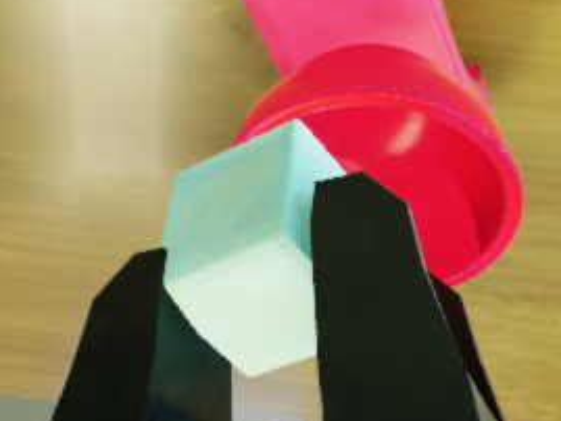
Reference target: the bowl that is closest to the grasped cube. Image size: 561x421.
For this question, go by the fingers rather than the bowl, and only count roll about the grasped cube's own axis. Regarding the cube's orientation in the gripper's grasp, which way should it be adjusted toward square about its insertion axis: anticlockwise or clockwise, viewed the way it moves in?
Clockwise
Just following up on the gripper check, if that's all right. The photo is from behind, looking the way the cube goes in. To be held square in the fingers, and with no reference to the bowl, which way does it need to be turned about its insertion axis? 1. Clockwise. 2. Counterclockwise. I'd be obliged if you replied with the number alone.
1
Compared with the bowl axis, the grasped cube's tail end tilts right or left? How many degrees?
1° right
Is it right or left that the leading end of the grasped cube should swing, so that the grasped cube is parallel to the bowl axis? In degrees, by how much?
1° right
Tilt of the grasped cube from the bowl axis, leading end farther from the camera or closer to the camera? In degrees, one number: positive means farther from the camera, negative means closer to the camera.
1
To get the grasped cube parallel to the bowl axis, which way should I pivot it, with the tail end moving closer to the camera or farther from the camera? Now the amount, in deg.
1° farther
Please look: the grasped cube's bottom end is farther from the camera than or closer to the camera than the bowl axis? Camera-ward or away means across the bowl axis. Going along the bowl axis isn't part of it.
closer
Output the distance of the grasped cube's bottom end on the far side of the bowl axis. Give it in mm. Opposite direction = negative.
-3
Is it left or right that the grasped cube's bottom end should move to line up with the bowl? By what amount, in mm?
14 mm right
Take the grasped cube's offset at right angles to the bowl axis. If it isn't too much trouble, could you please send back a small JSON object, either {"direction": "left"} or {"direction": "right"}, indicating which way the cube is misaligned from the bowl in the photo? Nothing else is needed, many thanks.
{"direction": "left"}
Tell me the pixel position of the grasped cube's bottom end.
[278, 191]
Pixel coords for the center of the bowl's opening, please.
[367, 208]
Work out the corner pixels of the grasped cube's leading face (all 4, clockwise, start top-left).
[173, 171], [297, 113], [383, 212], [262, 260]
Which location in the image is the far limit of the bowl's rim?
[357, 293]
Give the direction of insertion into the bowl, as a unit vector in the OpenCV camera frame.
[0.10, -0.65, 0.76]
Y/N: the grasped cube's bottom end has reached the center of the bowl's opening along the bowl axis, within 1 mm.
yes
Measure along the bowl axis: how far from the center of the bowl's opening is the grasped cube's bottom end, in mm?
1 mm
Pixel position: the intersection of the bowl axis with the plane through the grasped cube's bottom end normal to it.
[367, 211]
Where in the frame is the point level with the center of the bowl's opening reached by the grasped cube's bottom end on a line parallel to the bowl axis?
[279, 189]
